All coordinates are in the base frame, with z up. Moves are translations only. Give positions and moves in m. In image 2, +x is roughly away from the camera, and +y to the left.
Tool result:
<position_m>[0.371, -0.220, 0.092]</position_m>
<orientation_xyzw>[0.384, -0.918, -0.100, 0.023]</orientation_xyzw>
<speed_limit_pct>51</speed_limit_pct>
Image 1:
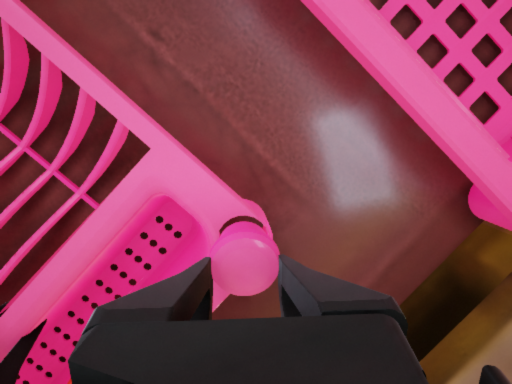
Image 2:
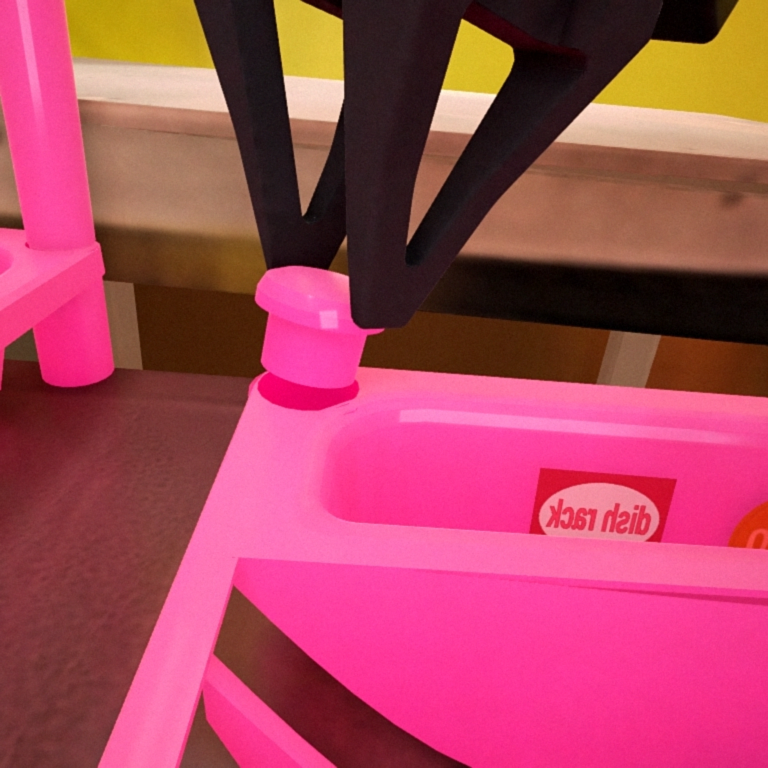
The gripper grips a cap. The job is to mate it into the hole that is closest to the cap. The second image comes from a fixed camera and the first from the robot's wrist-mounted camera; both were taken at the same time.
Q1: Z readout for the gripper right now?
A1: 0.092 m
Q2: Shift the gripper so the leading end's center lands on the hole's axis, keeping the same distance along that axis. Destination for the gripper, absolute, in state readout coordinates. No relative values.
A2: [0.371, -0.220, 0.092]
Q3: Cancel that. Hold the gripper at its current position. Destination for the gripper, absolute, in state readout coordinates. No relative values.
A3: [0.371, -0.220, 0.092]
